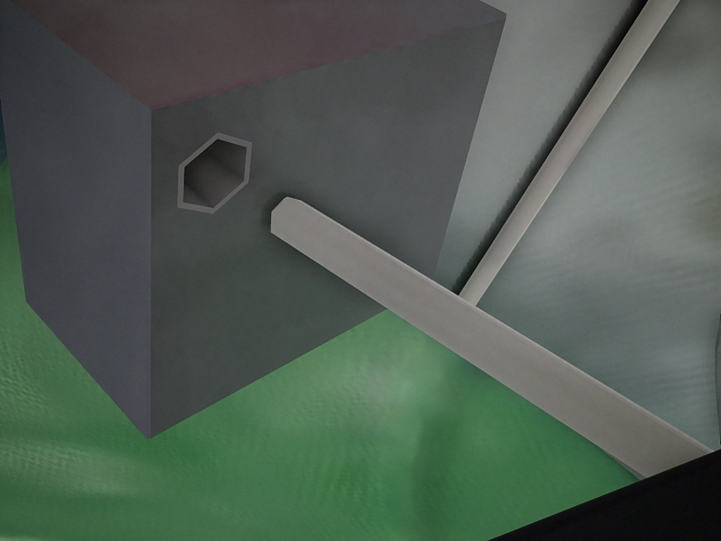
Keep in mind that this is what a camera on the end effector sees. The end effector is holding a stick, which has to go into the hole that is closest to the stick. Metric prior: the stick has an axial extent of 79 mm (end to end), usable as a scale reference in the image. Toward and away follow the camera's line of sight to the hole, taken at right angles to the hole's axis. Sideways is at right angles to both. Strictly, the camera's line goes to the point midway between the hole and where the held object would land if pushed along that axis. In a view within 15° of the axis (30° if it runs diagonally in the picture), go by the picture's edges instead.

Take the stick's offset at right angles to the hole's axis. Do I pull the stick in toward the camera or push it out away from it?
Pull it in toward the camera, 9 mm.
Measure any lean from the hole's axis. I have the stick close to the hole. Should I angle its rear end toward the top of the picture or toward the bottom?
Bottom
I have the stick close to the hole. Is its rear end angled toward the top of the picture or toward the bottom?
Top
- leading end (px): (283, 214)
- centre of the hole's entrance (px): (215, 174)
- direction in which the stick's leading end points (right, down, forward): [-0.72, -0.46, 0.51]
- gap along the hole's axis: 2 mm
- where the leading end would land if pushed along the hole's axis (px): (272, 206)
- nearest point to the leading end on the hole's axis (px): (226, 183)
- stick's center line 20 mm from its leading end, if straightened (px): (441, 338)
